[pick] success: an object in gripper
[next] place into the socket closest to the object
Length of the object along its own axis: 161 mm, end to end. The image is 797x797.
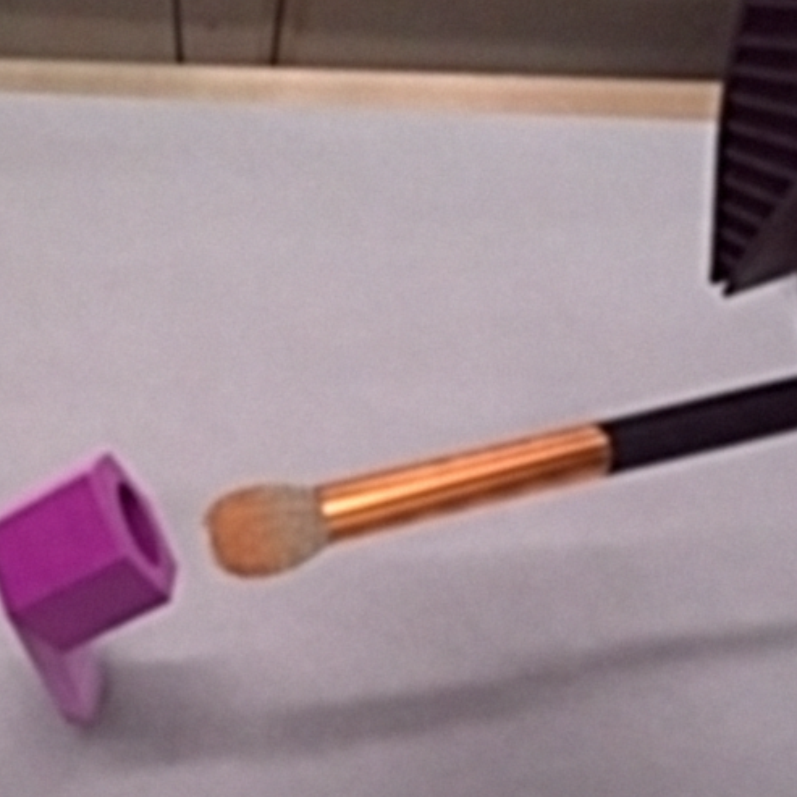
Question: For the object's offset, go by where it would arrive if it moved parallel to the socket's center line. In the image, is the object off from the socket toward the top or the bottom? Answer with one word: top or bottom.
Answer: bottom
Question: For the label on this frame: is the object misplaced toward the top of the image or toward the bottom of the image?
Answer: Bottom
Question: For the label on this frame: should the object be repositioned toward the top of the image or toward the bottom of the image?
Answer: Top
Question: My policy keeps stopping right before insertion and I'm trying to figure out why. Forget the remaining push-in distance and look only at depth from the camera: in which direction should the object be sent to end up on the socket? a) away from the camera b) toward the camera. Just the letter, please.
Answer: a
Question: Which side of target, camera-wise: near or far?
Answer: Near.
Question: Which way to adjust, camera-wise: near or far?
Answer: Far.
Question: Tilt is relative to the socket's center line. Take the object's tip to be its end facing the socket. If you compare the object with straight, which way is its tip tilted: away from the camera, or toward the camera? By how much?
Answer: Toward the camera, 13.7 degrees
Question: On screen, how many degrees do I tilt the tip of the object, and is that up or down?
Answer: 13.7°, down
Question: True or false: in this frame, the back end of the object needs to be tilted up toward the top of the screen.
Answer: True
